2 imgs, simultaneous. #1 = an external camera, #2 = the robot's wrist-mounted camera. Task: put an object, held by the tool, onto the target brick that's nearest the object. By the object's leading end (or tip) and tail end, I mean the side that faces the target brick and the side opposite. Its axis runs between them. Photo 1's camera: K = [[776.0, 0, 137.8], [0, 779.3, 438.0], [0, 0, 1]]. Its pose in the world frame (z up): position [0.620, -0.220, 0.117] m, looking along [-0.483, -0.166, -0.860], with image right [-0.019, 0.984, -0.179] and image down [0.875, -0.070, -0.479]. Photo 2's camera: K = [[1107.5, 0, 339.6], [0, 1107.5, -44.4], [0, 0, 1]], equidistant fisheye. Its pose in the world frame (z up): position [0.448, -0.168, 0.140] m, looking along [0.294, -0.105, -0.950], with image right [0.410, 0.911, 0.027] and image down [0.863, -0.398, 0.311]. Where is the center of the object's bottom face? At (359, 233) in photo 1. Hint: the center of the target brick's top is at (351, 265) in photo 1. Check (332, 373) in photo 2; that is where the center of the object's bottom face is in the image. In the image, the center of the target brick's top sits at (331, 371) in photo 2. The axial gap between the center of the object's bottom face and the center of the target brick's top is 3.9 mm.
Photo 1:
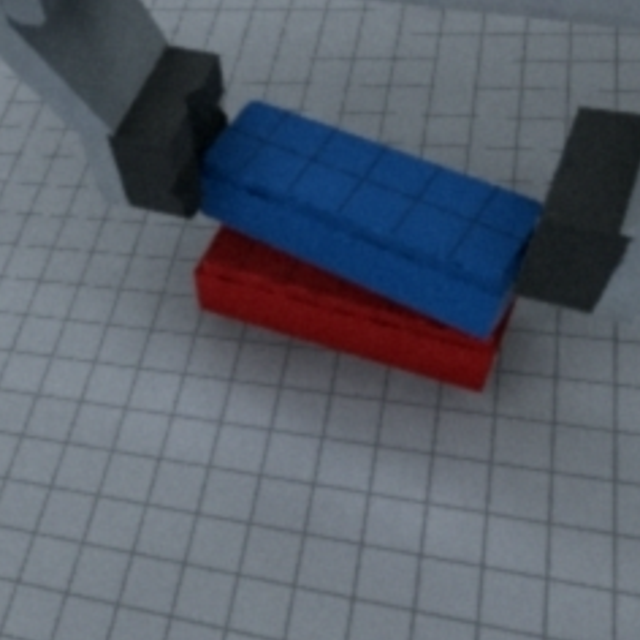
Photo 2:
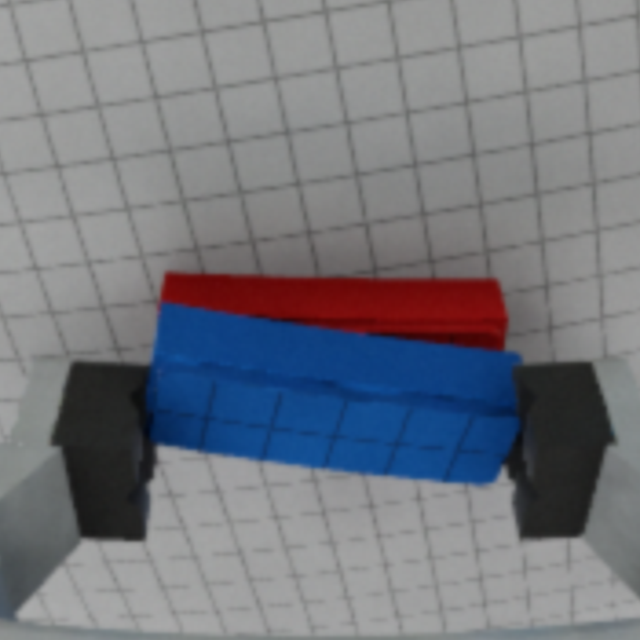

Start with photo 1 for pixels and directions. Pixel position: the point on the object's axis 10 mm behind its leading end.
(362, 187)

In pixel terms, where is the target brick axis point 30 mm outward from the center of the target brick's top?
(365, 97)

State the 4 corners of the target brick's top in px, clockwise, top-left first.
(233, 199), (521, 268), (492, 343), (197, 261)

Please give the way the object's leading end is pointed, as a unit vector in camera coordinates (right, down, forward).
[0.21, 0.41, 0.89]

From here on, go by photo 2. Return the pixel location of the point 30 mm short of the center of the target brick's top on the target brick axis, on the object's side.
(337, 531)

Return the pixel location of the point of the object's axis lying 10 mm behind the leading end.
(334, 427)

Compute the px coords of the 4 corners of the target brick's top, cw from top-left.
(161, 325), (503, 331), (492, 408), (165, 403)

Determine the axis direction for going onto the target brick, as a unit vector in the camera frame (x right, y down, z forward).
[-0.03, -0.31, 0.95]

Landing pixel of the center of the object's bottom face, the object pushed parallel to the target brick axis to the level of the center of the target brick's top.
(331, 355)

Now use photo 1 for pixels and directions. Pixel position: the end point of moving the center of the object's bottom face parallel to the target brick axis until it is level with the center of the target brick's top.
(357, 251)

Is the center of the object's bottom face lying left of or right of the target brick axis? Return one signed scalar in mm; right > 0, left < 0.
1

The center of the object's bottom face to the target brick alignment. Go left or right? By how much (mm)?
1 mm left

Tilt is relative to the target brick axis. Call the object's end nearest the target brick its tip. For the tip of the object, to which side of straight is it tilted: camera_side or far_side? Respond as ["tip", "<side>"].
["tip", "far_side"]

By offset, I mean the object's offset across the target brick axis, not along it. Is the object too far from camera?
Yes

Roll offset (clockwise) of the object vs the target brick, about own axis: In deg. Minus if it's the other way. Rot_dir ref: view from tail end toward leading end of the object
10.1

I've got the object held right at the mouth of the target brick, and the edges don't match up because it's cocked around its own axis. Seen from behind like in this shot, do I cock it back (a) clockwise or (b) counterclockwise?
b

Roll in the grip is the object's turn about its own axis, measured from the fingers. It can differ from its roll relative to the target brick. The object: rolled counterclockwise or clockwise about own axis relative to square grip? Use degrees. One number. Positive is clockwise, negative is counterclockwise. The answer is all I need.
11.5

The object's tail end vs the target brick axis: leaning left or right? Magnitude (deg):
0.8 deg left
